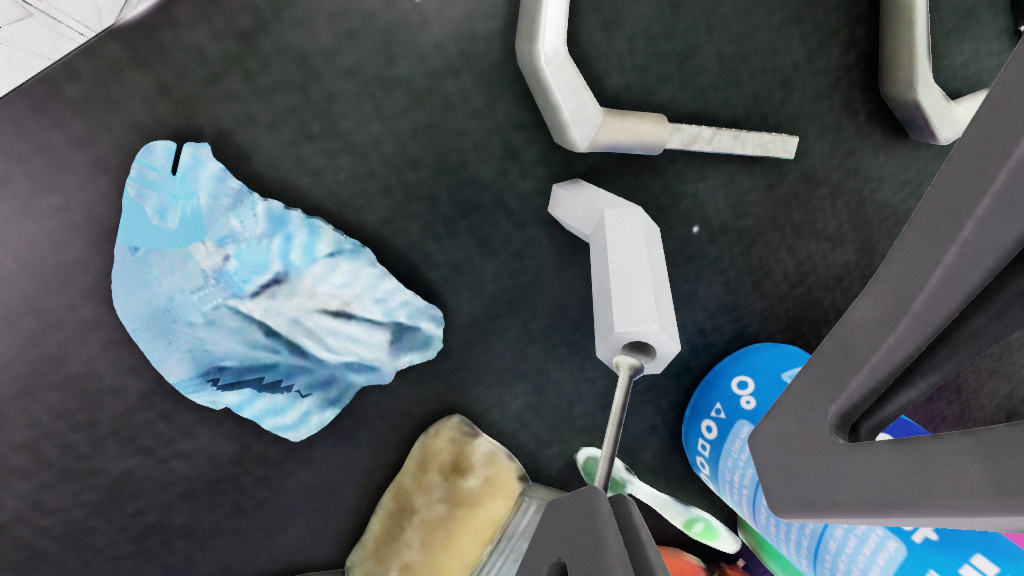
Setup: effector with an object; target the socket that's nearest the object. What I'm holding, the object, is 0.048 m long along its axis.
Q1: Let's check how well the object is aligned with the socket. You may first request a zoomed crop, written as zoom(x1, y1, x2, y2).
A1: zoom(560, 300, 740, 480)
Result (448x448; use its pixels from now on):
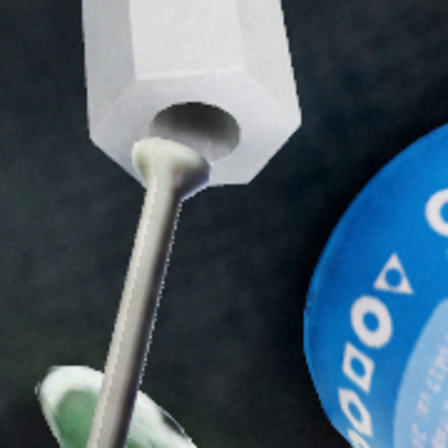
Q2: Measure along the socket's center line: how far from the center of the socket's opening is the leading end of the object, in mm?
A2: 2.4 mm
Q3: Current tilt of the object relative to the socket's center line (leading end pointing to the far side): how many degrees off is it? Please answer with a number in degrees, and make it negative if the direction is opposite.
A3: -16
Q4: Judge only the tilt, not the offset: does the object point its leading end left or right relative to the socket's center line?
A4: Right
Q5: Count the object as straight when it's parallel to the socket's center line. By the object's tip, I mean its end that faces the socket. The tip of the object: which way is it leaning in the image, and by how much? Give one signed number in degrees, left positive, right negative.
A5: -20°
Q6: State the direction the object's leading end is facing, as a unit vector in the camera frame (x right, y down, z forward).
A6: [0.32, -0.86, 0.40]
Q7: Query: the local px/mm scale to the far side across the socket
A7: 6.8
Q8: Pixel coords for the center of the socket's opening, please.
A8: (194, 133)
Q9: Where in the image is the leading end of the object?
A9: (173, 156)
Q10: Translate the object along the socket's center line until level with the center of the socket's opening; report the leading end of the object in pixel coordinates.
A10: (171, 135)
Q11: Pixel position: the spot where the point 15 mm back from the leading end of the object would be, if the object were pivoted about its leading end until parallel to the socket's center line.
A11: (188, 296)
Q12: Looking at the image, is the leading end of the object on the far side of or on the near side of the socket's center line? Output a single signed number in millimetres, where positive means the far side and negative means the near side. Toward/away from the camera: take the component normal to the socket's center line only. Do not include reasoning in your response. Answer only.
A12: 0.1
